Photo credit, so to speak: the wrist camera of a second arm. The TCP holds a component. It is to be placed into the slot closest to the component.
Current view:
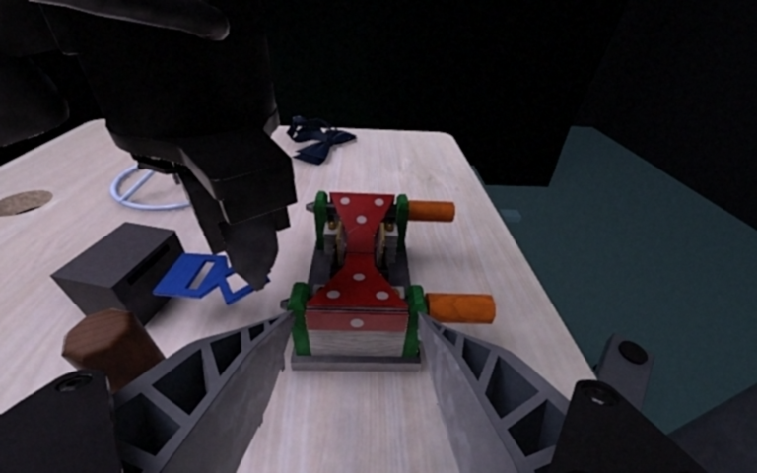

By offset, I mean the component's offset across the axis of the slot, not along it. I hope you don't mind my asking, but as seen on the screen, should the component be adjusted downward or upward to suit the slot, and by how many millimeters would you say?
Upward, 4 mm
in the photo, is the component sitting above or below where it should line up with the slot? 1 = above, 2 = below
2
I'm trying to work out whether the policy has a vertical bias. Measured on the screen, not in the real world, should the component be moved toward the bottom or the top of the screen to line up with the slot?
Top
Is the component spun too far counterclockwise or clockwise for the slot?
Counterclockwise
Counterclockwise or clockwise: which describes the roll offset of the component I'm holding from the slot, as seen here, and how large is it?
Counterclockwise, 8°.
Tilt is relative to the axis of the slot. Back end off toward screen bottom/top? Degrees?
Toward screen top, 5°
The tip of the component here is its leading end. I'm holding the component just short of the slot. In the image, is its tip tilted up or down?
Down
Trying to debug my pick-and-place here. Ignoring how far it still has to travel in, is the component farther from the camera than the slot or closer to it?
Closer
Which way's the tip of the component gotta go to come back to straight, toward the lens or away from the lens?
Toward
